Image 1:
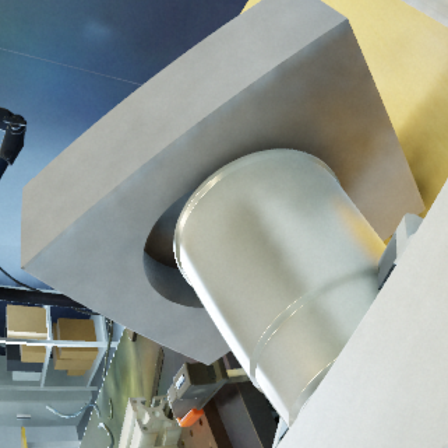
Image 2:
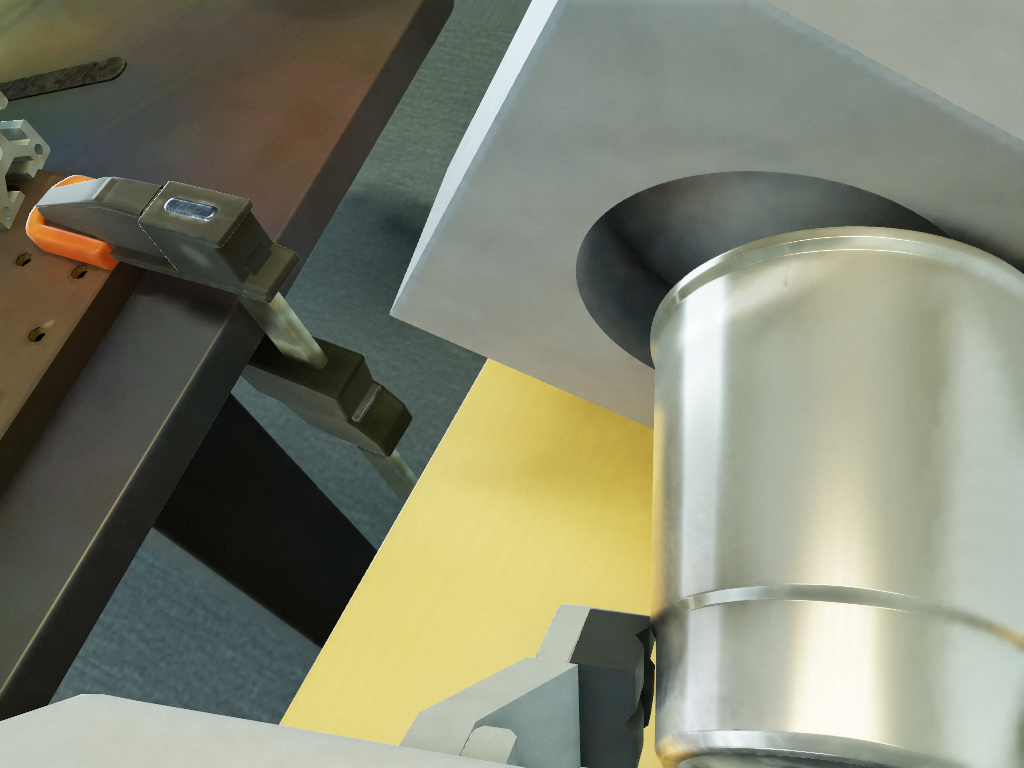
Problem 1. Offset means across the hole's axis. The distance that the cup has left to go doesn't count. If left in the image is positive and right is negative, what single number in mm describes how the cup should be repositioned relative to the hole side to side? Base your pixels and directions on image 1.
+12 mm

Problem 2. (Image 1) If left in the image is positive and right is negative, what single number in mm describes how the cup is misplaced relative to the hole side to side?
-12 mm

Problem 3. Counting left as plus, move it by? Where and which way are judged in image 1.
12 mm

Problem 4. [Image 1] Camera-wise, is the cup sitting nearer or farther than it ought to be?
nearer

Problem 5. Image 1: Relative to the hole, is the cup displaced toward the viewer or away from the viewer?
Toward the viewer

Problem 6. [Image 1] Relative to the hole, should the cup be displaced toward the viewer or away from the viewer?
Away from the viewer

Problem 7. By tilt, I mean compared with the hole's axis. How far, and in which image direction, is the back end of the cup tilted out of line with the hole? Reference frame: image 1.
3° to the right

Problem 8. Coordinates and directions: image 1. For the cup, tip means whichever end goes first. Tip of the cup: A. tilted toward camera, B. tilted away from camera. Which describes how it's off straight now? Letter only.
B

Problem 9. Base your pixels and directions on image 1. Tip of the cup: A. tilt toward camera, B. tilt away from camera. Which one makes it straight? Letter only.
A
